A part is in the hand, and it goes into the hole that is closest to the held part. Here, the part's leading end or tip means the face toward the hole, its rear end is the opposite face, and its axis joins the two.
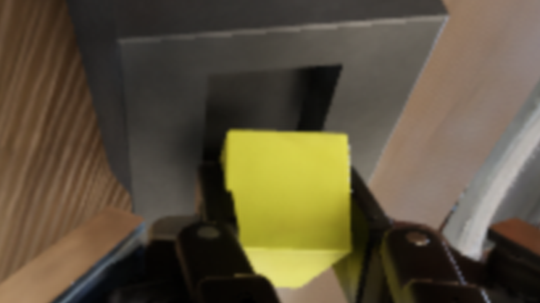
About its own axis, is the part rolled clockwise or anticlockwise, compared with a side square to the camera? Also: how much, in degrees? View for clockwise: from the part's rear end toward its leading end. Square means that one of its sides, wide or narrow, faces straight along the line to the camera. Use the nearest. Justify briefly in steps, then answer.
Across its leading end, its midline runs from [216, 168] to [319, 170]
Square to the camera, that would run from [216, 170] to [320, 168]
So it's rolled about 9° clockwise
Answer: clockwise, 9 degrees

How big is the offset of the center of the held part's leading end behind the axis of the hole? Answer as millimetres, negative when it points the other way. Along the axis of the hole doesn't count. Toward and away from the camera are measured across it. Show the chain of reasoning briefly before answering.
Leading end at [268, 169], hole at [261, 144]
Gap along the axis ≈ 10.1 mm
Pushed straight in, it lands at [261, 140]
Its miss has a component of 3.6 px toward the viewer
Scale that way ≈ 1.93 px/mm
Offset = 3.6 / 1.93 = 1.9 mm
Answer: -1.9

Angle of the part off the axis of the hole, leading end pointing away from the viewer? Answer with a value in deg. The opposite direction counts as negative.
-13

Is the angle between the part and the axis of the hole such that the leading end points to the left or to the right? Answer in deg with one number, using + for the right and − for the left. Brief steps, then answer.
Leading end at [268, 169]
20 mm back along its center line: [269, 238]
If it were straight, that would be at [282, 231]
The difference has a component of 14.1 px to the left
At about 3.72 px/mm, that's 14.1 / 3.72 = 3.8 mm
Its rear end leans asin(3.8 / 20) = 11° that way, so its leading end points to the right
Answer: 11

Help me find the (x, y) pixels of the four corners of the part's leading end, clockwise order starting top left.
[227, 128], [348, 131], [298, 199], [209, 197]

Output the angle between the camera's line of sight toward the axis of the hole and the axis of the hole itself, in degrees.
56 degrees

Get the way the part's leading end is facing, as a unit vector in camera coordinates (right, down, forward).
[0.02, -0.95, 0.31]
